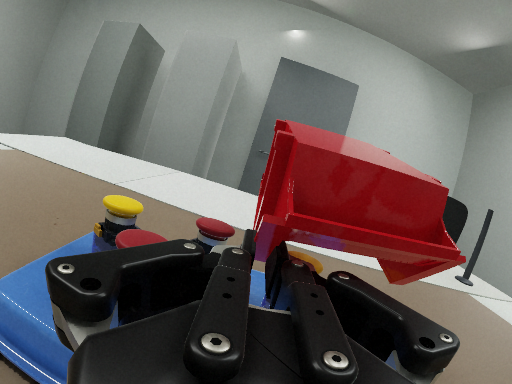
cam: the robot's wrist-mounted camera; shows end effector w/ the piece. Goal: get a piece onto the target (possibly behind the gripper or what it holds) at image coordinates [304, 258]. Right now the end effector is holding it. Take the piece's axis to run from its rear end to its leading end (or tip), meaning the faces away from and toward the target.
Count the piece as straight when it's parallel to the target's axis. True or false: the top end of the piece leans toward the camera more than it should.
True
